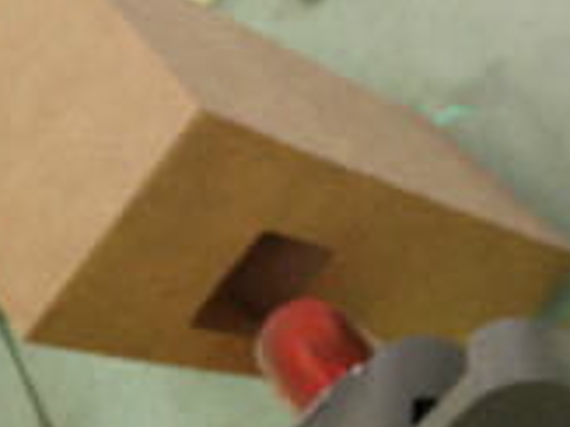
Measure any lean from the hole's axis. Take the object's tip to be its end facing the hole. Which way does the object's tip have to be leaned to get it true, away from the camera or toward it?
Away
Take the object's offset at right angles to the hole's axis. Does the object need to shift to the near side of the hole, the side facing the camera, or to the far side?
near
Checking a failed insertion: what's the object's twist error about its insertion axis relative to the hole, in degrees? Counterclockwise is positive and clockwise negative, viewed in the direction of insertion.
-12°
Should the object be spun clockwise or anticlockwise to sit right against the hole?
anticlockwise
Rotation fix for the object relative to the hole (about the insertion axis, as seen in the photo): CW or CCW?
CCW
